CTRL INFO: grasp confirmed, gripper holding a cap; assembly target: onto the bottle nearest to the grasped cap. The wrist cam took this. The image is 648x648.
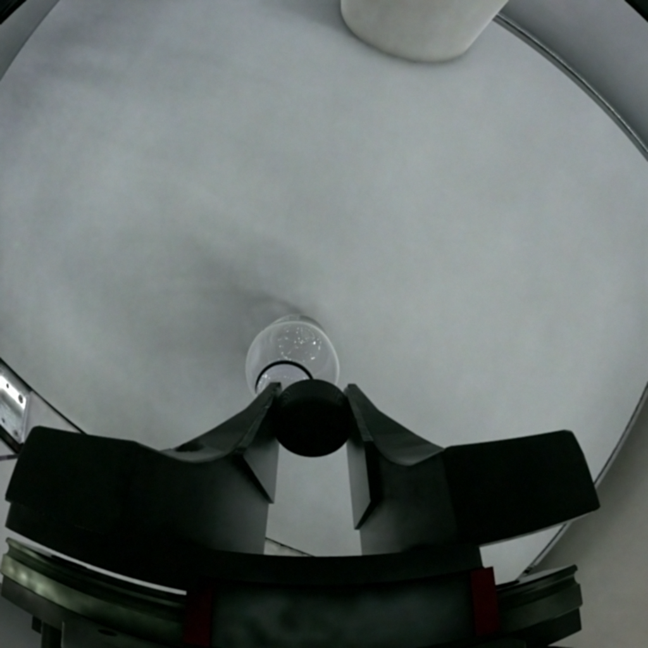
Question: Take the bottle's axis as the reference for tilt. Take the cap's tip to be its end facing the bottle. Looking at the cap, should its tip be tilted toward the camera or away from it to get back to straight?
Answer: away
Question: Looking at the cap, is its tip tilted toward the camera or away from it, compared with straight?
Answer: toward
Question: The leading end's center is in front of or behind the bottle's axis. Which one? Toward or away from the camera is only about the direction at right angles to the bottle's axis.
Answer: In front
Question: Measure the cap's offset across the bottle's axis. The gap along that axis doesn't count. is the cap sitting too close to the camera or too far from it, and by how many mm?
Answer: too close to the camera, 3.8 mm
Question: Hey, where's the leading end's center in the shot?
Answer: x=312, y=409
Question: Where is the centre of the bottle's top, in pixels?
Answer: x=282, y=400
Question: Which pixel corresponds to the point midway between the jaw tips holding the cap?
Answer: x=312, y=378
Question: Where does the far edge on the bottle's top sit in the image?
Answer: x=279, y=424
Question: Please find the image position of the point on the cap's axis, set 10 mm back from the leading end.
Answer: x=312, y=424
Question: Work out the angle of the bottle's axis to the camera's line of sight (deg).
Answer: 20.2
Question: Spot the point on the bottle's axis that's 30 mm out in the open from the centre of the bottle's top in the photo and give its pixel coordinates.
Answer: x=275, y=426
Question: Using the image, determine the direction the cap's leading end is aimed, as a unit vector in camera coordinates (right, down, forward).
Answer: [-0.01, -0.36, 0.93]
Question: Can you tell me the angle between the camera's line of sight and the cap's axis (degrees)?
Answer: 35.5
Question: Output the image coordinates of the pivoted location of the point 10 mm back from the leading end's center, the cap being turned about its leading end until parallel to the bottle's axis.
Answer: x=312, y=419
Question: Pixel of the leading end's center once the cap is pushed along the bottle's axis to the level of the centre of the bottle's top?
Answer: x=312, y=396
